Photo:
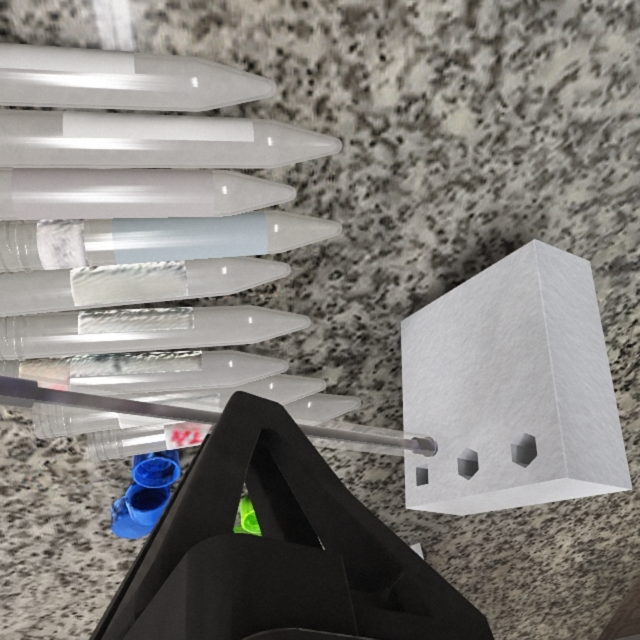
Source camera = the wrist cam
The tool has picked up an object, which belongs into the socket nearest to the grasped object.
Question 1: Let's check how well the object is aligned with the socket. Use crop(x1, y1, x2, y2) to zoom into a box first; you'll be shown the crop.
crop(370, 330, 560, 520)
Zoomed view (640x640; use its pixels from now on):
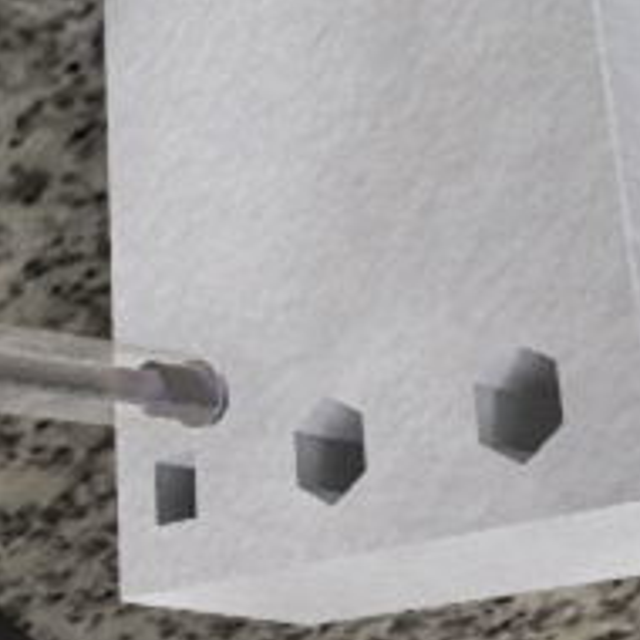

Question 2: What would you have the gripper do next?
Swing the object's tail end 10° to the far side, pivoting on its leading end. Shift the object 3.2 mm toward the bottom of the picture and 2.8 mm to the near side. Then slide it straight in.
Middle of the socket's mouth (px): (329, 450)
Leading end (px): (207, 395)
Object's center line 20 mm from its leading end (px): (61, 376)
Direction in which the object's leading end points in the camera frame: [0.79, 0.21, 0.57]
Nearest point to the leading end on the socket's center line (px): (220, 431)
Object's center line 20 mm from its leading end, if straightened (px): (40, 365)
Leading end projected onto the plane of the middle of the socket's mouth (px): (315, 415)
